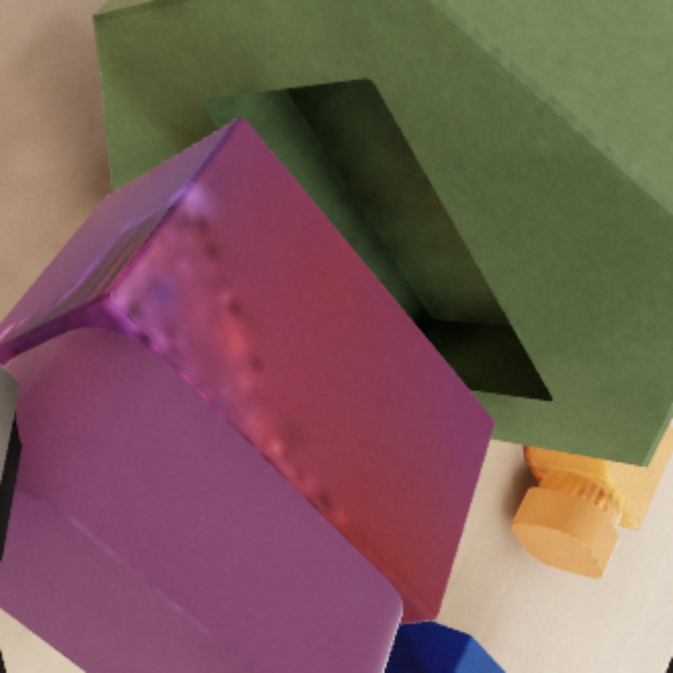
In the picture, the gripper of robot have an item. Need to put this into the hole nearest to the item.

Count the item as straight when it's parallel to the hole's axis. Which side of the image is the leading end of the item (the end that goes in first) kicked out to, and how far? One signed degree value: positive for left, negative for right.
6°
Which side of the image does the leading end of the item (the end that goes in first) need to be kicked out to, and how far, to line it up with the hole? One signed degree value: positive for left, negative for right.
-6°
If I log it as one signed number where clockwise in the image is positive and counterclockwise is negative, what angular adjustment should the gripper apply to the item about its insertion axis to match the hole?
12°
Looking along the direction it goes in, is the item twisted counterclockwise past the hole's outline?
Yes.
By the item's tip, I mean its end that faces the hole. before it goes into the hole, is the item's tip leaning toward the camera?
no
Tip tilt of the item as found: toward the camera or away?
As found, the tip is tilted 15° away from the camera.
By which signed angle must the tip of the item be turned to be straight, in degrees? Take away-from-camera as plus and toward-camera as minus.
-15°
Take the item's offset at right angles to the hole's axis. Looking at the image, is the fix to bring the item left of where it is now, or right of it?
The fix is to bring it right.
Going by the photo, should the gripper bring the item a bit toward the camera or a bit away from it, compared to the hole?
A bit toward the camera, 4.7 mm.
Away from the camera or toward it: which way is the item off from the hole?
away
